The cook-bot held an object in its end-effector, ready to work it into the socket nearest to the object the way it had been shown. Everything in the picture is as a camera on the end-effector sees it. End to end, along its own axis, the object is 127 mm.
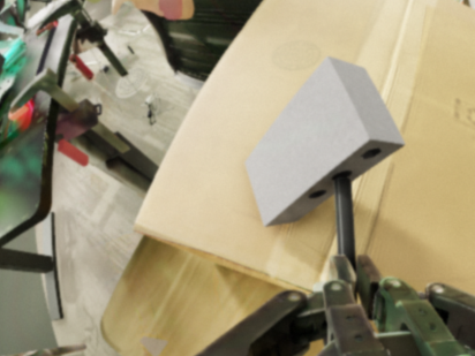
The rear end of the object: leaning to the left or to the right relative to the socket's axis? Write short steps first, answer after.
Leading end at [342, 178]
30 mm back along its center line: [345, 227]
If it were straight, that would be at [359, 224]
The difference has a component of 14.4 px to the left
At about 1.7 px/mm, that's 14.4 / 1.7 = 8.5 mm
Its rear end leans asin(8.5 / 30) = 16° that way, so its leading end points to the right
=> left
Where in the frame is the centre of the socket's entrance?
[341, 175]
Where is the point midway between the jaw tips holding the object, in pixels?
[347, 270]
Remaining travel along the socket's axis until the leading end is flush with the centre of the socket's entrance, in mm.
1.1 mm
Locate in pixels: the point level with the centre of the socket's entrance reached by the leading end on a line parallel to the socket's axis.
[341, 176]
